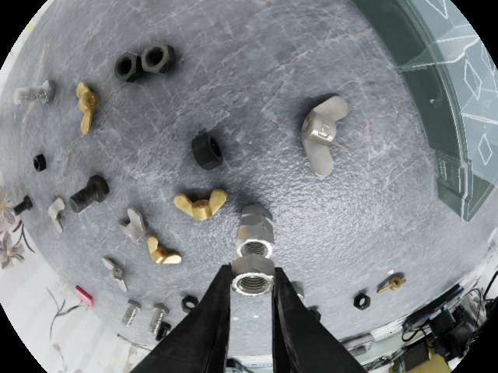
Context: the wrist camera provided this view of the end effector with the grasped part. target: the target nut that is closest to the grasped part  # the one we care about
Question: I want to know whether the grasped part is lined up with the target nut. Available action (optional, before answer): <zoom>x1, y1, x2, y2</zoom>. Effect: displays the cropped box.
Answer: <zoom>200, 210, 300, 310</zoom>
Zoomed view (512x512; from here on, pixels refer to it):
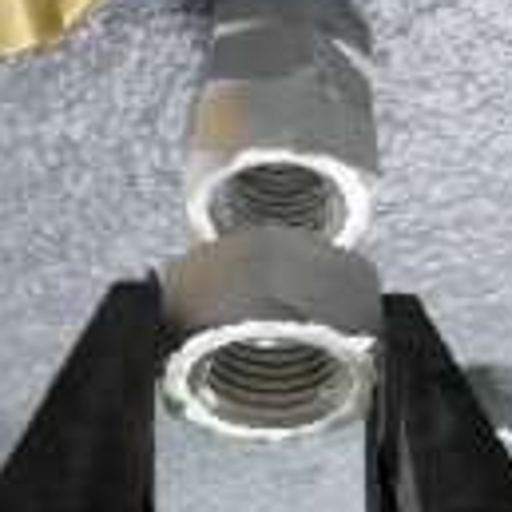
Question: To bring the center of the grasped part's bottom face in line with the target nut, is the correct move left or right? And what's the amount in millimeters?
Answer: 0.3 mm right
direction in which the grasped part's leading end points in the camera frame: [0.02, -0.40, 0.92]
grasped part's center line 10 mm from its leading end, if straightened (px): (268, 365)
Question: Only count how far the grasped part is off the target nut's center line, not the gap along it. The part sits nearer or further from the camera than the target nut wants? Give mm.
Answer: Further, 1.8 mm.
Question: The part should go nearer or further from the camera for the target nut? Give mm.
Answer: Nearer, 1.8 mm.
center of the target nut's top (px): (276, 214)
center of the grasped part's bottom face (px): (271, 297)
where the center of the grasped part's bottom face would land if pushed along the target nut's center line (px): (274, 224)
